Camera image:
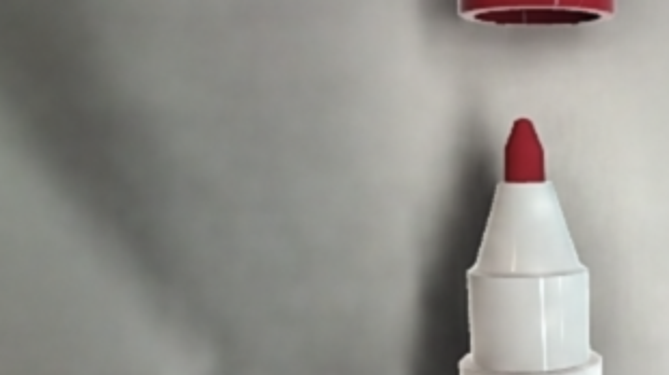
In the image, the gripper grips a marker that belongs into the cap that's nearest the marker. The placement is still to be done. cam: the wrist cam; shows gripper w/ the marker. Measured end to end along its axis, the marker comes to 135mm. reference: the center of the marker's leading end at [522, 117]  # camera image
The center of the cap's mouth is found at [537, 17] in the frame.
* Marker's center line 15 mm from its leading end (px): [528, 274]
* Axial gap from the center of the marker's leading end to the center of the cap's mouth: 9.2 mm
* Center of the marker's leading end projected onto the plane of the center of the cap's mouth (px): [519, 12]
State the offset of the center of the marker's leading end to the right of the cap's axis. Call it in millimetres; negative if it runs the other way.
-1.7
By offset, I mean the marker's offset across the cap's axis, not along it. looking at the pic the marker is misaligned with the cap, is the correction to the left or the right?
to the right
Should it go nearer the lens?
No
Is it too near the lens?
Yes
